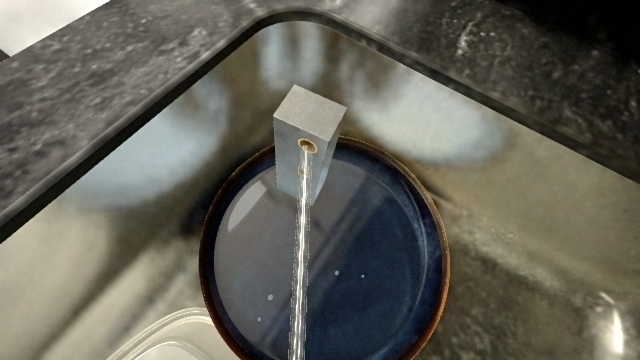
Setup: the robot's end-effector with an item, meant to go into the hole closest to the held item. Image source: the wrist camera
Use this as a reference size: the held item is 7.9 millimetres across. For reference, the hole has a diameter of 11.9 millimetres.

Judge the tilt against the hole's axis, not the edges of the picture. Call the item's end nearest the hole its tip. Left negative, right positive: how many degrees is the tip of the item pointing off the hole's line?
-23°
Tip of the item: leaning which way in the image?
Left
